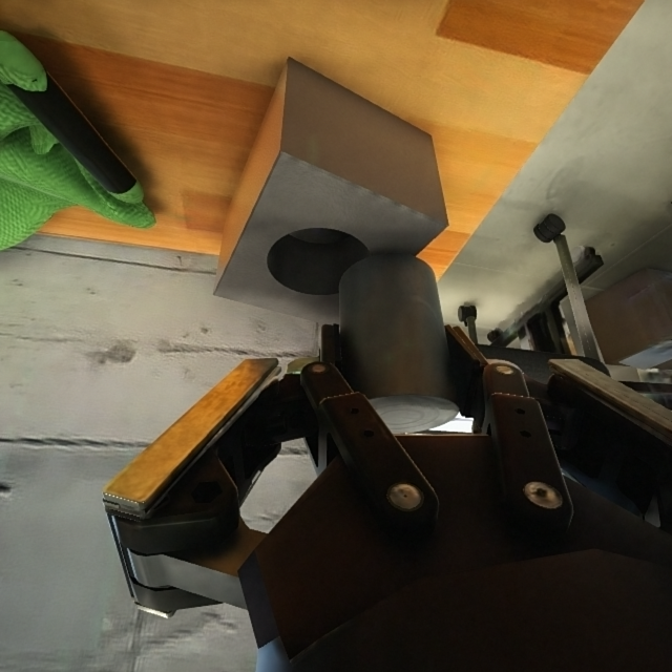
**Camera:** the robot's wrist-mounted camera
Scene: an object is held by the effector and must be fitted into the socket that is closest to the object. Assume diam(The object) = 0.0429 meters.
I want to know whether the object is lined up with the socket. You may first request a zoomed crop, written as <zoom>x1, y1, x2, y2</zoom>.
<zoom>120, 150, 520, 550</zoom>
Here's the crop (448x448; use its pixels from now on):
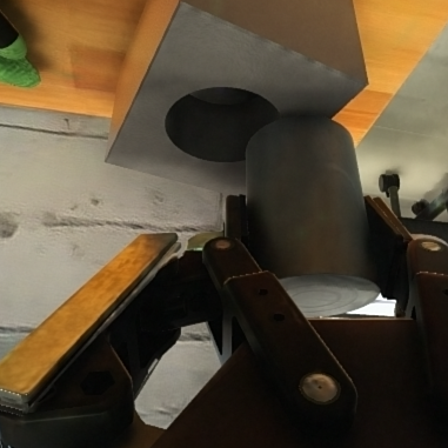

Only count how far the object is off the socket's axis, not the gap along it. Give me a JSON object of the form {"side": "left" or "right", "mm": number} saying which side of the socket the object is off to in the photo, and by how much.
{"side": "right", "mm": 29.0}

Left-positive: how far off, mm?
-29.0 mm

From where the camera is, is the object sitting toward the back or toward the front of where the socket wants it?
back

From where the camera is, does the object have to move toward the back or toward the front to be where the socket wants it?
front

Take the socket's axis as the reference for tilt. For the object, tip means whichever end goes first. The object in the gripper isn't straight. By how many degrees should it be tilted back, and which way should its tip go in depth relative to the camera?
2.1°, tip toward the camera

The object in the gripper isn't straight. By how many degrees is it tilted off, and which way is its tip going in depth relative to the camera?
2.1°, tip away from the camera

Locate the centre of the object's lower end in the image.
[299, 151]

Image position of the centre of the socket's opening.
[224, 129]

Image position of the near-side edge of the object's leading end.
[301, 114]

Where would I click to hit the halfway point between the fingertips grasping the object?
[301, 215]

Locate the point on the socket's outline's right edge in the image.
[282, 126]

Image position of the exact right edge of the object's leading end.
[353, 148]

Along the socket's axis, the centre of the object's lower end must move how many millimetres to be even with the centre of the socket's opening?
3.4 mm

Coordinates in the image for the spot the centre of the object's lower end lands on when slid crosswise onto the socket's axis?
[223, 136]

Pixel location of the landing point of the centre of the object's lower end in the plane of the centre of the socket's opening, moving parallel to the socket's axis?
[298, 144]

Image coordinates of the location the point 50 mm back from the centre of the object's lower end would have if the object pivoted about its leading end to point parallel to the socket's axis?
[309, 269]
